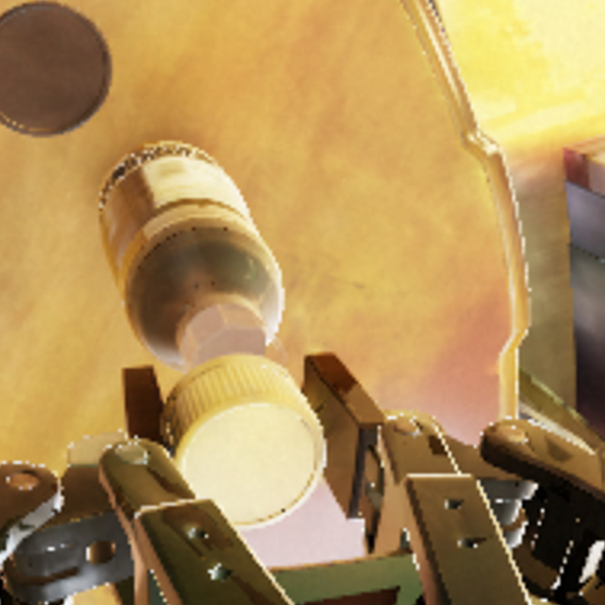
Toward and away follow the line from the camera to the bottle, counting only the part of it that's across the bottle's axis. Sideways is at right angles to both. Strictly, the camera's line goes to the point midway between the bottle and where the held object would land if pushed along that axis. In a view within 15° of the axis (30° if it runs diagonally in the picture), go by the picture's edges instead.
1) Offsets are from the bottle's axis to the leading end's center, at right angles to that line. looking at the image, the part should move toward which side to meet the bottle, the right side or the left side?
the right side
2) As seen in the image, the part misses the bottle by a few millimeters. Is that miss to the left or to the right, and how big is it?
To the left, 6.2 mm
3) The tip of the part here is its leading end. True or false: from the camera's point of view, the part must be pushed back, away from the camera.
True
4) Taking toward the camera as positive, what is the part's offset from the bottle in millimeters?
7.8 mm
